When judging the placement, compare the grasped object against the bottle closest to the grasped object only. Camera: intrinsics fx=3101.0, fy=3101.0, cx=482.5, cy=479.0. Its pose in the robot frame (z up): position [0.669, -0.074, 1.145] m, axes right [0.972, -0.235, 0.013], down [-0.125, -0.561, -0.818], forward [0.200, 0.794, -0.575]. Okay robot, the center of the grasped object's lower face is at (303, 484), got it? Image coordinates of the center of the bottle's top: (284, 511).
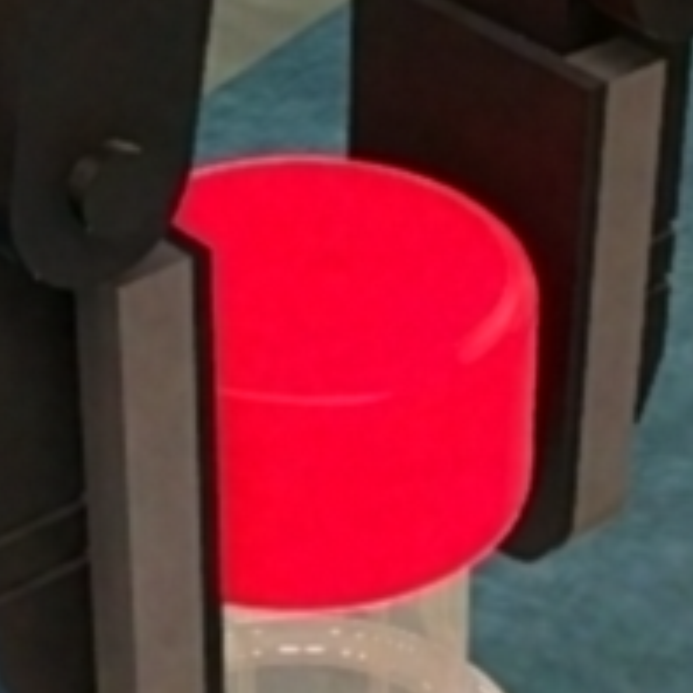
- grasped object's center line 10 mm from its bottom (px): (301, 355)
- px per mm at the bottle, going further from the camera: 9.0
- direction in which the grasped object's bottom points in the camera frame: [-0.02, 0.81, 0.59]
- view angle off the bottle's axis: 54°
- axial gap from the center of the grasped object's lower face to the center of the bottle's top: 1 mm
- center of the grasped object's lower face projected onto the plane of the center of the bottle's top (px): (303, 498)
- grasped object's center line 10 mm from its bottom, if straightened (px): (299, 354)
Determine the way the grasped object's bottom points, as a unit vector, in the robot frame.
[-0.01, 0.02, -1.00]
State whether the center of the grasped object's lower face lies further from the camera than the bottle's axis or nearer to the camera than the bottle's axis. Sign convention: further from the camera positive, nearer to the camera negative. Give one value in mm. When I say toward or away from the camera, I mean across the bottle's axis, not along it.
1
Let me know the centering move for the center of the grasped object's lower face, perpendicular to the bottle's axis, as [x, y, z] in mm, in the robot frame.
[-1.5, -1.2, 0.0]
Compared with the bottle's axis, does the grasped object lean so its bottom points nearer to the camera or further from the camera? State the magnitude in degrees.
further, 1°
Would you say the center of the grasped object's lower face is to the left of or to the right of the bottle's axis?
right
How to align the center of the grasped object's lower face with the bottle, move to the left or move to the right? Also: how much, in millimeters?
left, 1 mm
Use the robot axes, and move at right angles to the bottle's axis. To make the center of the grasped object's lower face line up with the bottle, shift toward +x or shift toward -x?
-x
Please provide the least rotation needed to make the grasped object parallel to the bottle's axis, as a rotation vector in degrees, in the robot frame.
[-1, 0, 0]
